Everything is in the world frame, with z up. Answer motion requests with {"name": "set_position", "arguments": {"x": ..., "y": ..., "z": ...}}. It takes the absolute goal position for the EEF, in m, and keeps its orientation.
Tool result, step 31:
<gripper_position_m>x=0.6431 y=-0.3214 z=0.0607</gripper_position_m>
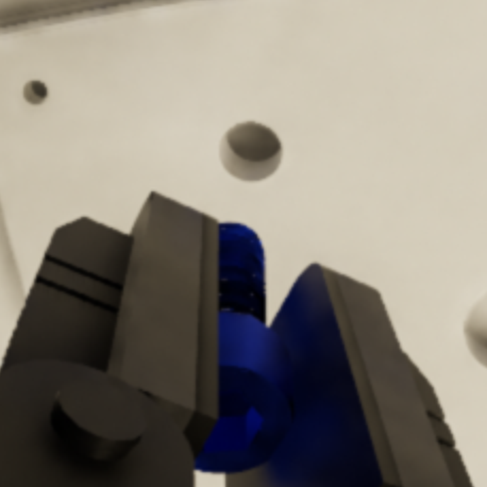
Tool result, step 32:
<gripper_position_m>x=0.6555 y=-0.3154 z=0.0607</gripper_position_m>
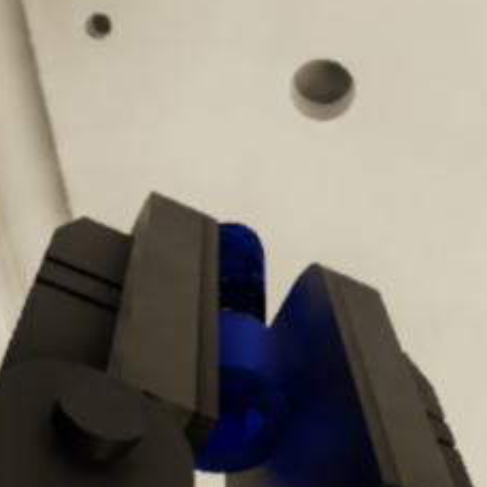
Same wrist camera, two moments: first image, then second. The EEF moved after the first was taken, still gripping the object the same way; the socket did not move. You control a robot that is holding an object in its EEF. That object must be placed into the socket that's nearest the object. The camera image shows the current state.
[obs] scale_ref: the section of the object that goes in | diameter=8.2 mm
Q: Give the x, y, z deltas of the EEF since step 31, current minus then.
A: x=0.0124 y=0.0060 z=0.0000
